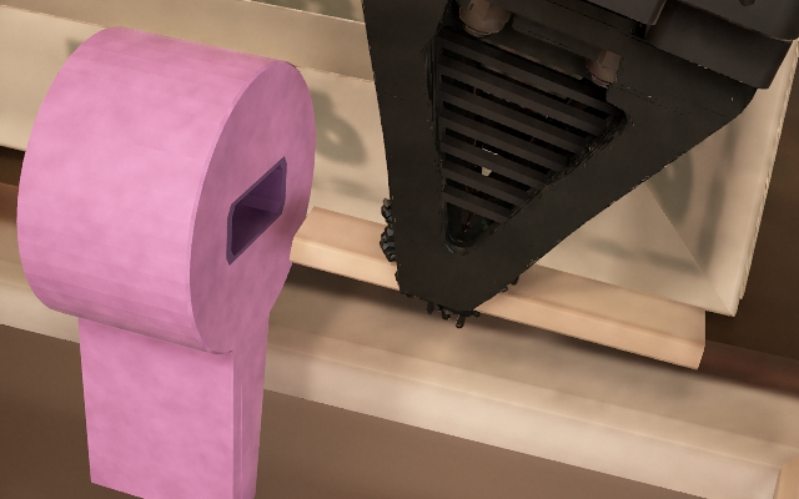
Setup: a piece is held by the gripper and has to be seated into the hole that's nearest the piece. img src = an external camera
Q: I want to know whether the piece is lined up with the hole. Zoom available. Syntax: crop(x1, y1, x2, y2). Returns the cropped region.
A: crop(110, 0, 600, 490)
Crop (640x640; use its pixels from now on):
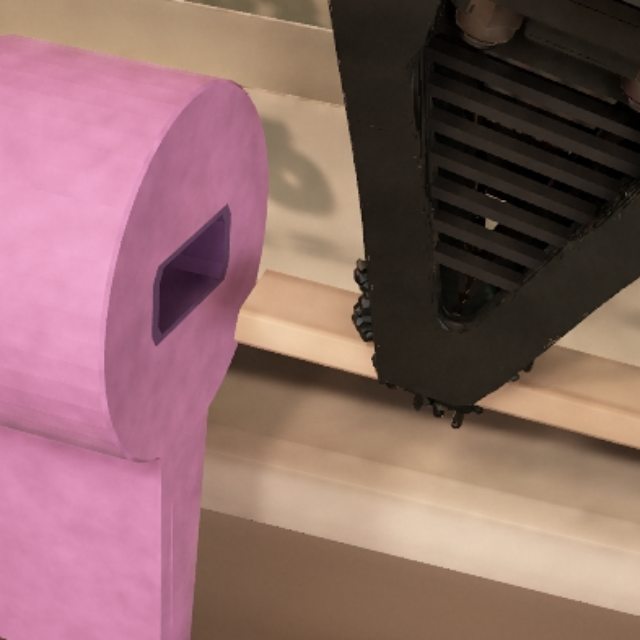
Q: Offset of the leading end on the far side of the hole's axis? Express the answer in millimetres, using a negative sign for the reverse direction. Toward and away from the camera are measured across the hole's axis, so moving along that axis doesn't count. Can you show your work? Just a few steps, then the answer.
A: Leading end at (250,304), hole at (192,273)
Gap along the axis ≈ 11.7 mm
Pushed straight in, it lands at (180,287)
Its miss has a component of 8.2 px closer to the camera
Scale that way ≈ 2.36 px/mm
Offset = 8.2 / 2.36 = 3.5 mm
=> -3.5
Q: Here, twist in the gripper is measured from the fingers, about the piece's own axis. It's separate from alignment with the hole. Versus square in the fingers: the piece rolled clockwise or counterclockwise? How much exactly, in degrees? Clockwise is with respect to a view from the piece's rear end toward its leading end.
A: clockwise, 6°
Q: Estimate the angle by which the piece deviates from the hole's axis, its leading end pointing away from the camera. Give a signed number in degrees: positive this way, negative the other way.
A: -11
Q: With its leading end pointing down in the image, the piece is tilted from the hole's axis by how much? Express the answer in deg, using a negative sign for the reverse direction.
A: -1
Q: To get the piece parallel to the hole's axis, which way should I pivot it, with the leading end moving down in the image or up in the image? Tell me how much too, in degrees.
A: down, 1°
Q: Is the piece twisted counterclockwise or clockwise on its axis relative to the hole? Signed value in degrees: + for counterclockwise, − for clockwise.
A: -5
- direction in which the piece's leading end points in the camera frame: [-0.96, -0.25, 0.09]
